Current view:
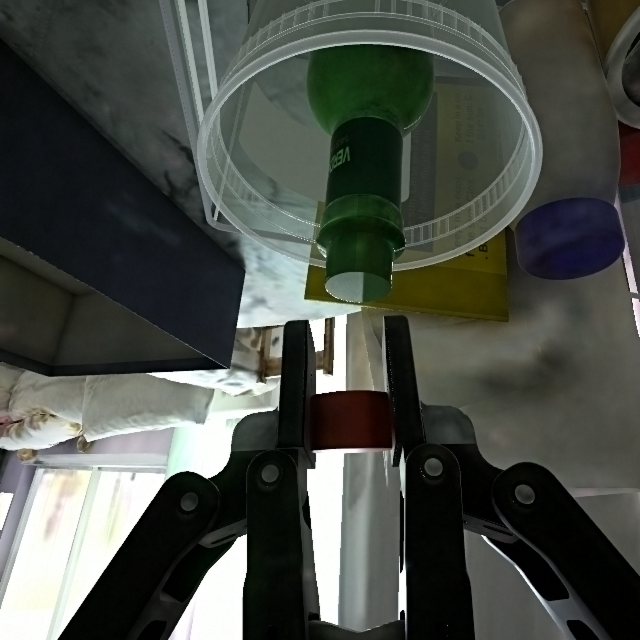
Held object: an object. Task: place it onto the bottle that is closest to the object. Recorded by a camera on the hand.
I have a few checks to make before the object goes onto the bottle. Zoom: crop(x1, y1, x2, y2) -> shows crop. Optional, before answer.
crop(200, 220, 450, 470)
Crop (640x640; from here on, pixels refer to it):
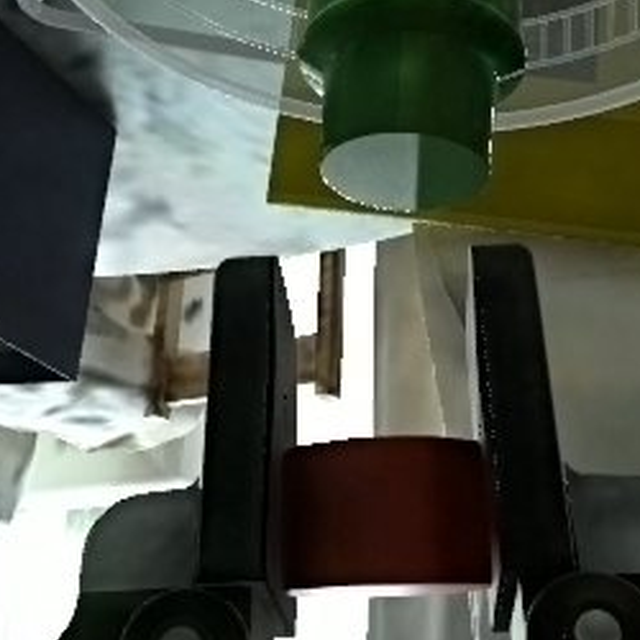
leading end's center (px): (381, 454)
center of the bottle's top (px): (404, 174)
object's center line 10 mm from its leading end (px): (386, 548)
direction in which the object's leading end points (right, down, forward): [-0.03, -0.95, 0.32]
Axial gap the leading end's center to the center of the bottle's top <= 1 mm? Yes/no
no
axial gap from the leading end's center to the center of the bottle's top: 33.2 mm
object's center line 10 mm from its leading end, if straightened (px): (375, 547)
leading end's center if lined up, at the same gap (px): (387, 450)
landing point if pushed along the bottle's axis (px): (399, 181)
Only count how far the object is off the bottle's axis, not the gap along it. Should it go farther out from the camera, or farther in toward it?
Farther in toward the camera, 1.9 mm.
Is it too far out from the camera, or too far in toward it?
Too far out from the camera, 1.9 mm.
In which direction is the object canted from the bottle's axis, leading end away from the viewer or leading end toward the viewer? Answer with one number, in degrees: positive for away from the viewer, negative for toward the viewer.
-5
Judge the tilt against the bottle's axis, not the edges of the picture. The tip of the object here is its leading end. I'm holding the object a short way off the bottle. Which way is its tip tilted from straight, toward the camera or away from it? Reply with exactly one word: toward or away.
toward
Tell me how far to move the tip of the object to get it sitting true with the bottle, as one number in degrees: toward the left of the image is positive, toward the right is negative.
-7°
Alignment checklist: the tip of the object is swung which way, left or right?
left
